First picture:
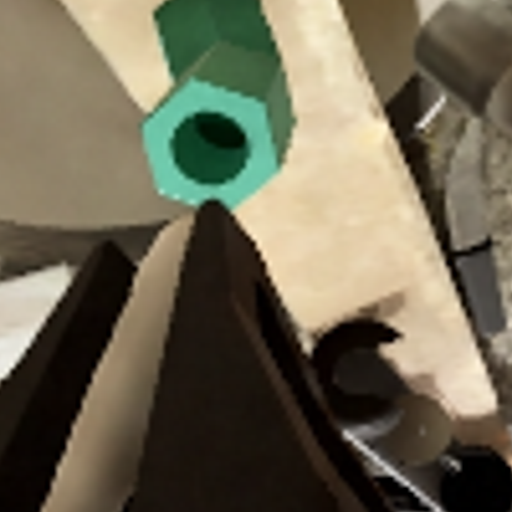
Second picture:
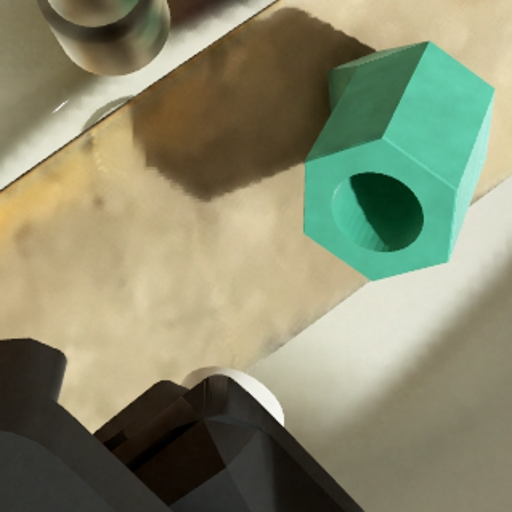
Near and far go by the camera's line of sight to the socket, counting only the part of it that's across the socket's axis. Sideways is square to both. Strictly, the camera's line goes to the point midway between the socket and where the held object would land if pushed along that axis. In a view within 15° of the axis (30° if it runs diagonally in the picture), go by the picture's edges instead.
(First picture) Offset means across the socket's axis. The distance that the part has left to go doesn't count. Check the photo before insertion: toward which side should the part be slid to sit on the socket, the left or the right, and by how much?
The left, 8.3 mm
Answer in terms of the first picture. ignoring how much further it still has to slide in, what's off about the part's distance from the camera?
it's too close
